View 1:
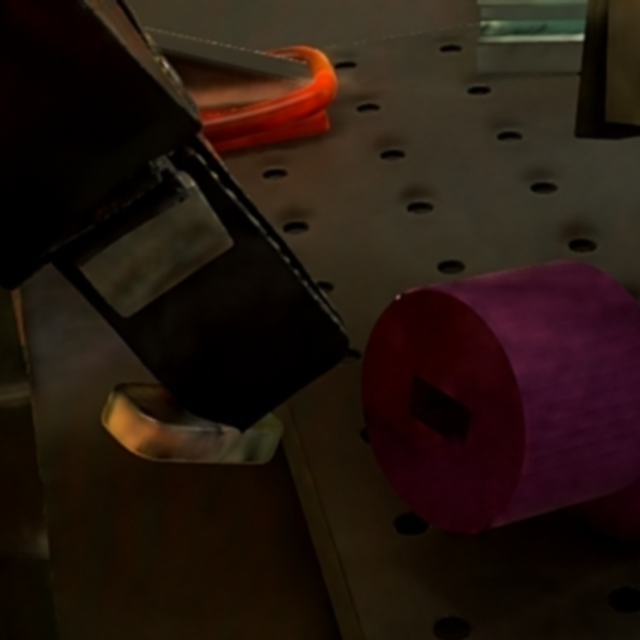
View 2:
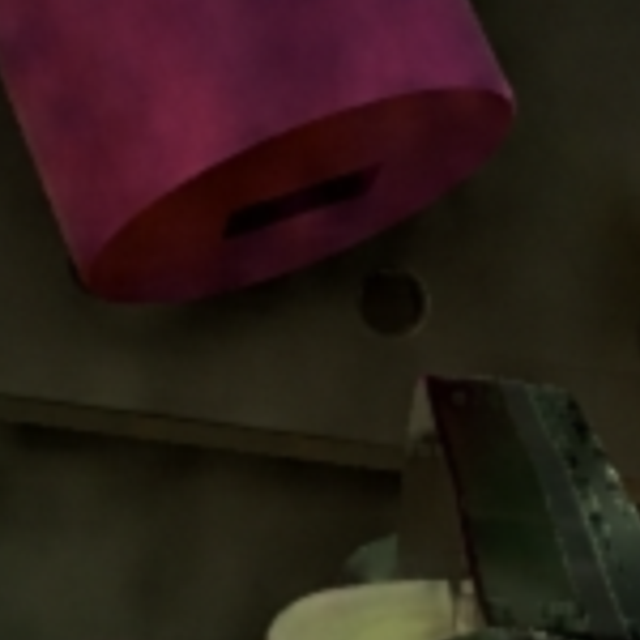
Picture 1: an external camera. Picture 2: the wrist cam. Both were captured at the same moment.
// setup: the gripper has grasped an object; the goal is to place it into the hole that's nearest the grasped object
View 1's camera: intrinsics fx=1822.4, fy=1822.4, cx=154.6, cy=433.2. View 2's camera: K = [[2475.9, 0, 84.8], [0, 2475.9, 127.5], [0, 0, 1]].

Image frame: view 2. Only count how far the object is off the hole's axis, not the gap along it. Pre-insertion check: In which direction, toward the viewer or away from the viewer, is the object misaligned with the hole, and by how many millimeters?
Toward the viewer, 2 mm
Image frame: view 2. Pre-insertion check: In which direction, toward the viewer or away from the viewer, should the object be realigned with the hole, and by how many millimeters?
Away from the viewer, 2 mm
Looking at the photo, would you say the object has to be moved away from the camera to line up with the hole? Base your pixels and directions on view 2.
Yes
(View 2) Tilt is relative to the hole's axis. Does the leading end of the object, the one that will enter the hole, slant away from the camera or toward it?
away
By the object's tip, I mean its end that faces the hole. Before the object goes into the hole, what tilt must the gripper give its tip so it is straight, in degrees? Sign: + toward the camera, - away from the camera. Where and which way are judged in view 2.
+14°
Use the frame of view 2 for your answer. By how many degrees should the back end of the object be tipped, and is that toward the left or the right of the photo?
9°, toward the left.
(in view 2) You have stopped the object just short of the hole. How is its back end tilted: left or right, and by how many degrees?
Right, 9°
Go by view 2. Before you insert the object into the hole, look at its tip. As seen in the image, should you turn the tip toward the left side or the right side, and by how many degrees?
The right side, 9 degrees
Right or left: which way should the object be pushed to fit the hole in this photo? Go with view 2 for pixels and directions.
It should be pushed to the right.
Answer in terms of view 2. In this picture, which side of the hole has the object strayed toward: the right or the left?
It has strayed toward the left.
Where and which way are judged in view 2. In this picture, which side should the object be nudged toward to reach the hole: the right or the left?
It should be nudged toward the right.
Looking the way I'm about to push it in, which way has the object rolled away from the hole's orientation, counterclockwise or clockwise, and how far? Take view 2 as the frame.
Clockwise, 7°.
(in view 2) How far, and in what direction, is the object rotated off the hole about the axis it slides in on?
7 degrees clockwise
